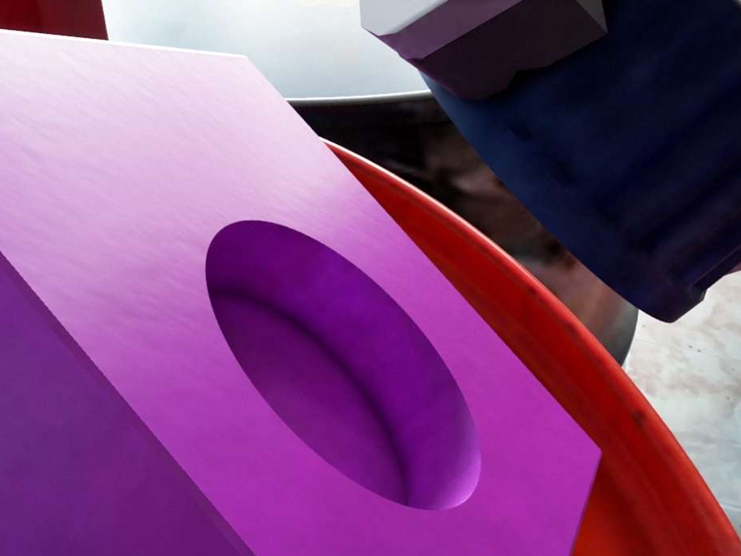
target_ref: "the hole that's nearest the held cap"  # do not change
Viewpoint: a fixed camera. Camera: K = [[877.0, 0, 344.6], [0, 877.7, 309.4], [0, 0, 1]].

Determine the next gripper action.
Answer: It's lined up and straight, so guide it straight in.
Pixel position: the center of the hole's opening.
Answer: [353, 353]
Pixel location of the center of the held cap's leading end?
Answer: [545, 170]
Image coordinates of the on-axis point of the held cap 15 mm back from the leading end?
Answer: [641, 83]
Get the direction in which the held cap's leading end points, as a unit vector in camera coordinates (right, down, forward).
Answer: [-0.66, 0.62, 0.41]
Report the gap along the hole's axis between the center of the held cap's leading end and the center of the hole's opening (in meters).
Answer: 0.0369
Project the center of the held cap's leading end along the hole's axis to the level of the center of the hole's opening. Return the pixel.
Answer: [352, 351]
